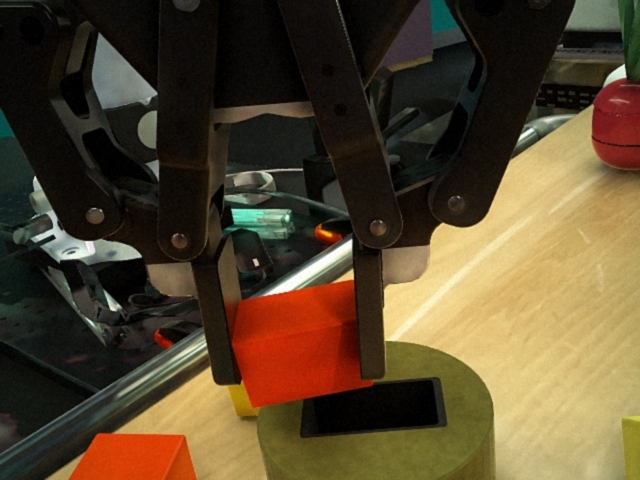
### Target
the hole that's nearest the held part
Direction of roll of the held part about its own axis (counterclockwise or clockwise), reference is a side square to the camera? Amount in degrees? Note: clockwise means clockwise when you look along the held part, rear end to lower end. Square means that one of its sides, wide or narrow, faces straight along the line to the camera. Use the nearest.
Clockwise, 4 degrees
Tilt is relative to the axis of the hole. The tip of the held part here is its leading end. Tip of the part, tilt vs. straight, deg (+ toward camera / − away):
-17°
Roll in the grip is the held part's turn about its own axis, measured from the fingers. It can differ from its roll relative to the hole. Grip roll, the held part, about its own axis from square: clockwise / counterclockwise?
Counterclockwise
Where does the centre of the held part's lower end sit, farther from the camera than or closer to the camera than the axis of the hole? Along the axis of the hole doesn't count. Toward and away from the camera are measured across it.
Farther
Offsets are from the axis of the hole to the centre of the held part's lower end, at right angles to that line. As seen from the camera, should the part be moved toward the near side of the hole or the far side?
near
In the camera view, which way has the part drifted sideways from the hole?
To the left
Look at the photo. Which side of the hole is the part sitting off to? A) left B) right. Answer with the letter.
A
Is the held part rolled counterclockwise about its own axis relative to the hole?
Yes
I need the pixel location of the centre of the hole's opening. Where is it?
(372, 406)
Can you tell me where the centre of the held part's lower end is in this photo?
(310, 373)
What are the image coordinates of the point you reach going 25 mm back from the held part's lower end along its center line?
(297, 319)
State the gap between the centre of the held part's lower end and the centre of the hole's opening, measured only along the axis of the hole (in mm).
11.6 mm
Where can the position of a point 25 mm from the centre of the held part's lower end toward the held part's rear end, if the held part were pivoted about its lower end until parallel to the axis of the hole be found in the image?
(297, 302)
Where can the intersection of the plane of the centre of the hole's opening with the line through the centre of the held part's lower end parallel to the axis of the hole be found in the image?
(315, 403)
